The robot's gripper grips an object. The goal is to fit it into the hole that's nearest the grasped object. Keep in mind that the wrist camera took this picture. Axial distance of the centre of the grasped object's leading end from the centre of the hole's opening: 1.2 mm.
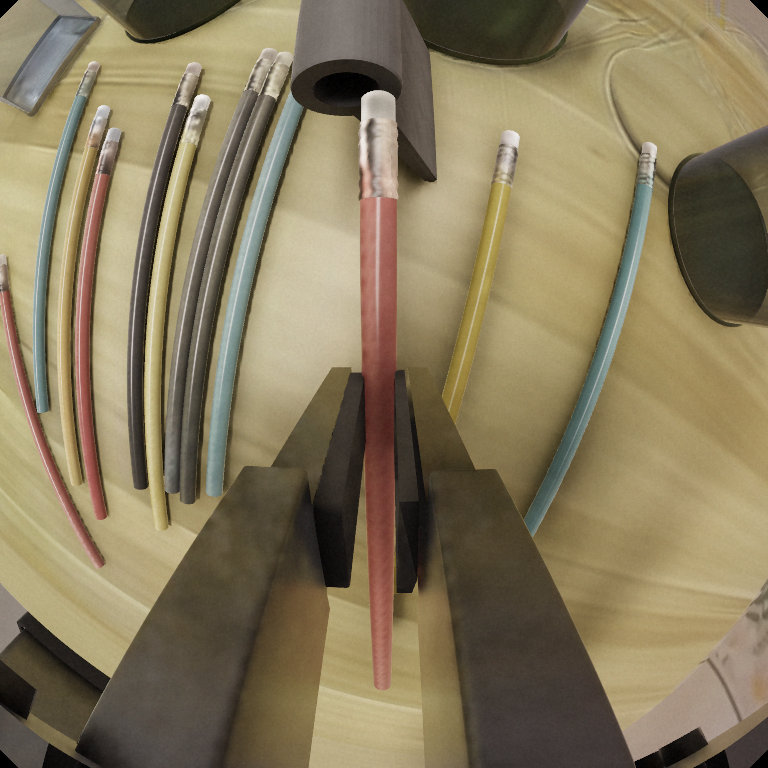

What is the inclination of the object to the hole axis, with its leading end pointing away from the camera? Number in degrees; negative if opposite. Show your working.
If it were straight, the object would be seen about 56° from end-on
It's seen about 63° from end-on
Its back end leans 63 - 56 = 7° farther from the camera, so its leading end points closer to the camera
=> -7
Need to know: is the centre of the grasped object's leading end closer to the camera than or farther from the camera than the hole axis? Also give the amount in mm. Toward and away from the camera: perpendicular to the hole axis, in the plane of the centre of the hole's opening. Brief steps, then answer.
Leading end at (378, 95), hole at (346, 90)
Gap along the axis ≈ 1.2 mm
Pushed straight in, it lands at (378, 91)
Its miss has a component of 0.5 px farther from the camera
Scale that way ≈ 2.6 px/mm
Offset = 0.5 / 2.6 = 0.2 mm
=> 0.2 mm farther
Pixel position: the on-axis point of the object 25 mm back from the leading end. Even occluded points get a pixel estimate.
(378, 211)
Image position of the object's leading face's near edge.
(379, 88)
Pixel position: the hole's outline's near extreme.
(345, 72)
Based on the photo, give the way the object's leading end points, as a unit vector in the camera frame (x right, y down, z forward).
[0.00, -0.95, -0.30]
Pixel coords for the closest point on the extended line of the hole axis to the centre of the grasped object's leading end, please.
(346, 95)
